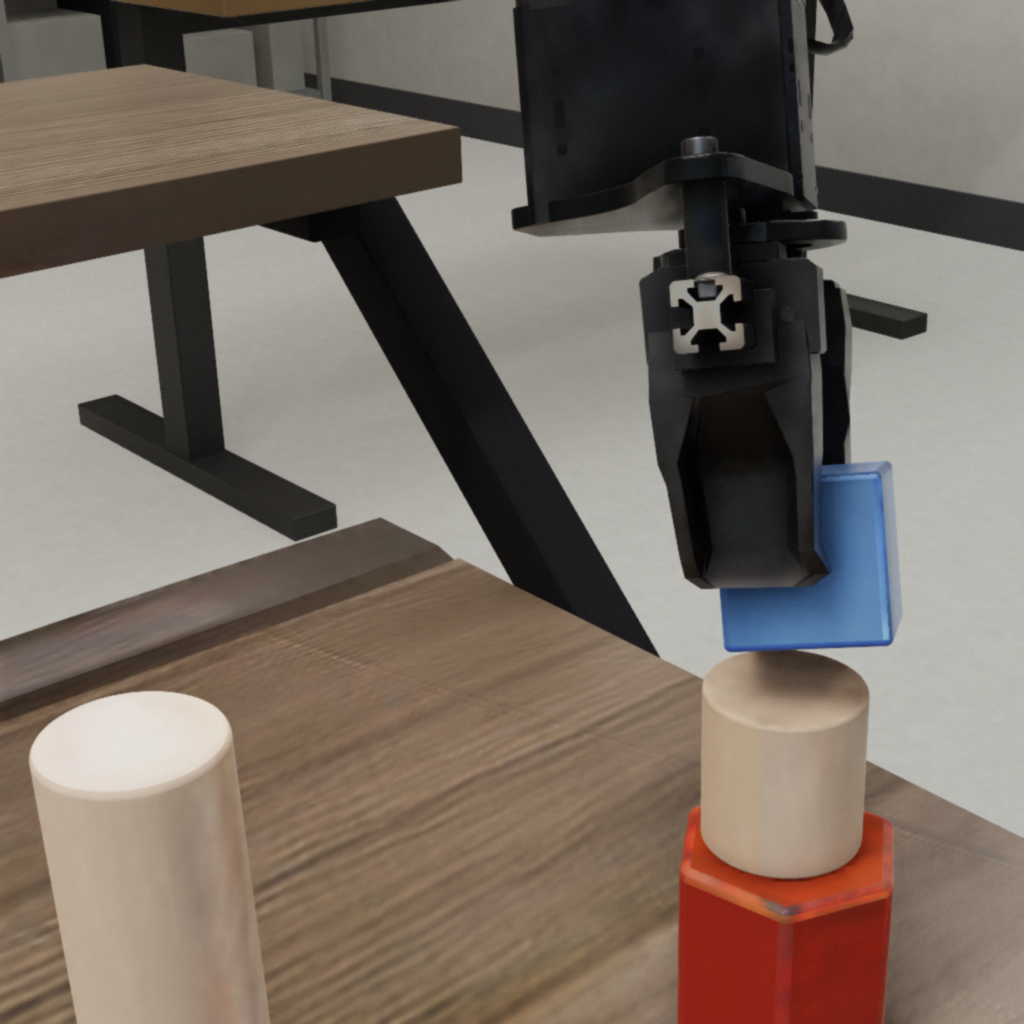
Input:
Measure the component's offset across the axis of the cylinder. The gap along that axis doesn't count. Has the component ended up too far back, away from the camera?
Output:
Yes
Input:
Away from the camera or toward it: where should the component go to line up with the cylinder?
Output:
Toward it
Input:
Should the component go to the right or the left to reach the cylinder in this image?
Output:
The left
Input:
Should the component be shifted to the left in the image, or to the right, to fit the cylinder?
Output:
It should be shifted to the left.
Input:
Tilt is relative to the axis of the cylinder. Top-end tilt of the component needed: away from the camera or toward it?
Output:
The top end needs tilting 18.3° toward the camera.
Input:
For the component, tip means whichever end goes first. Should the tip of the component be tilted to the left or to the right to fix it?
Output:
The tip should be tilted to the left.
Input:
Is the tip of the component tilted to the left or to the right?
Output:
The tip is tilted to the right.
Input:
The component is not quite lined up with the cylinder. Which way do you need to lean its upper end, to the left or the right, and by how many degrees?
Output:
To the right, 6.6°
